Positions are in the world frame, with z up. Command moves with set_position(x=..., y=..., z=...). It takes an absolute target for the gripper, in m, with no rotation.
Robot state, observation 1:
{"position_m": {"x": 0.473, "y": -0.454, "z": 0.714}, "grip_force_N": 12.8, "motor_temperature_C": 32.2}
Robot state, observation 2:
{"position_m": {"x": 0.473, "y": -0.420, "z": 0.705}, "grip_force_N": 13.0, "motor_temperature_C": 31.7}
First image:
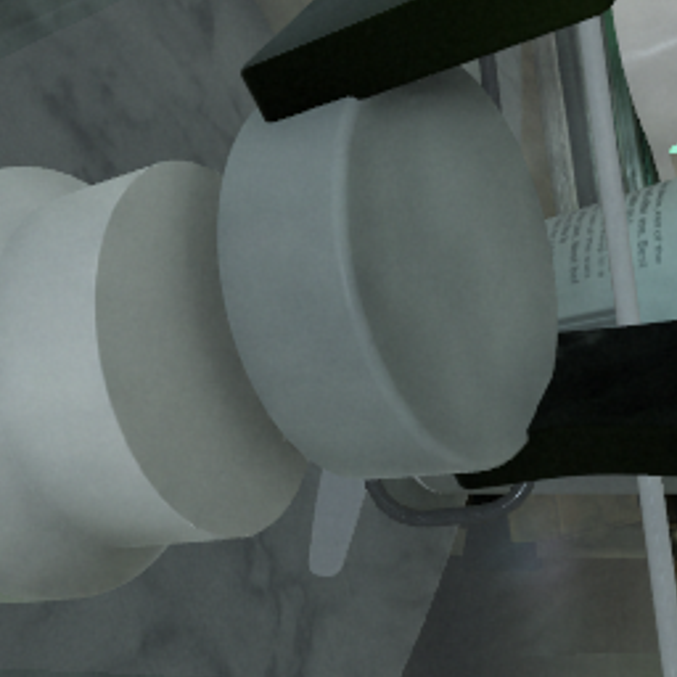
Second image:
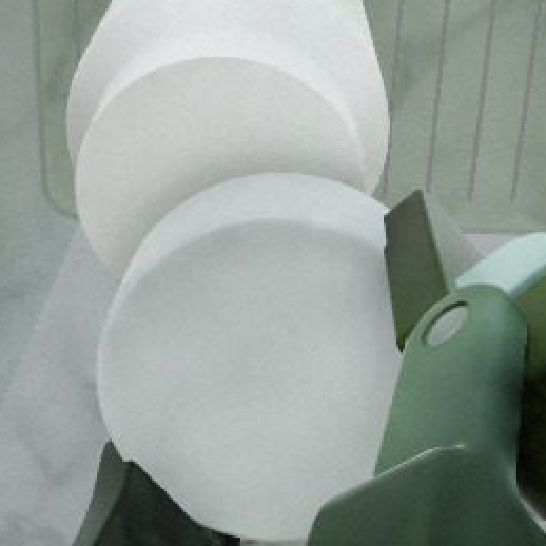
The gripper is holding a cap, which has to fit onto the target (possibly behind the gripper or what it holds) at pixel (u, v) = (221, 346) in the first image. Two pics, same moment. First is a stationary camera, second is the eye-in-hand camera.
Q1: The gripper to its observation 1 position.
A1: set_position(x=0.473, y=-0.454, z=0.714)

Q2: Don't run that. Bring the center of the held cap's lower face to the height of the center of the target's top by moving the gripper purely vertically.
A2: set_position(x=0.473, y=-0.420, z=0.699)
